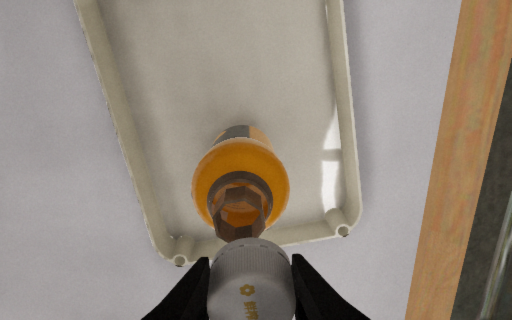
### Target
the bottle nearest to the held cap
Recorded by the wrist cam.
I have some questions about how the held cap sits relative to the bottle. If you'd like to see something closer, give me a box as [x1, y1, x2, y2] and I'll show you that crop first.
[160, 130, 350, 320]
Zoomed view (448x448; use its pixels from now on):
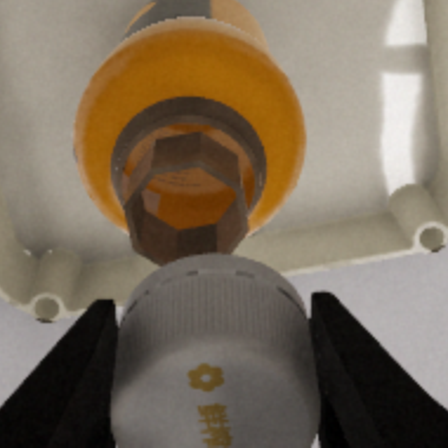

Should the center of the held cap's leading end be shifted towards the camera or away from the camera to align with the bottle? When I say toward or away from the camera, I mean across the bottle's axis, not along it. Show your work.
Leading end at [214, 329], bottle at [186, 219]
Gap along the axis ≈ 28.1 mm
Pushed straight on, it lands at [212, 242]
Its miss has a component of 23.3 px away from the camera
Scale that way ≈ 4.44 px/mm
Offset = 23.3 / 4.44 = 5.2 mm
So: Towards

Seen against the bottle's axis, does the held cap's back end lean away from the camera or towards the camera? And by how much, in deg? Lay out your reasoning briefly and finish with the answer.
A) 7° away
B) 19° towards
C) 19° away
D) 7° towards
If it were straight, the held cap would be seen about 36° from end-on
It's seen about 43° from end-on
Its back end leans 43 - 36 = 7° away from the camera, so its leading end points towards the camera
So: A

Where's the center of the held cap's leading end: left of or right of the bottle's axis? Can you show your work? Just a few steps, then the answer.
Leading end at [214, 329], bottle at [186, 219]
Gap along the axis ≈ 28.1 mm
Pushed straight on, it lands at [212, 242]
Its miss has a component of 25.8 px right
Scale that way ≈ 4.95 px/mm
Offset = 25.8 / 4.95 = 5.2 mm
So: Right
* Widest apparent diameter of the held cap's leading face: 189 px
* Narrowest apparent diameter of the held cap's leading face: 146 px
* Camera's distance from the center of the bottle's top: 14.5 cm
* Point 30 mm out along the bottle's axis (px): [182, 308]
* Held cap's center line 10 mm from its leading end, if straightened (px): [215, 370]
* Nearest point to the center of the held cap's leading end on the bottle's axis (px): [182, 301]
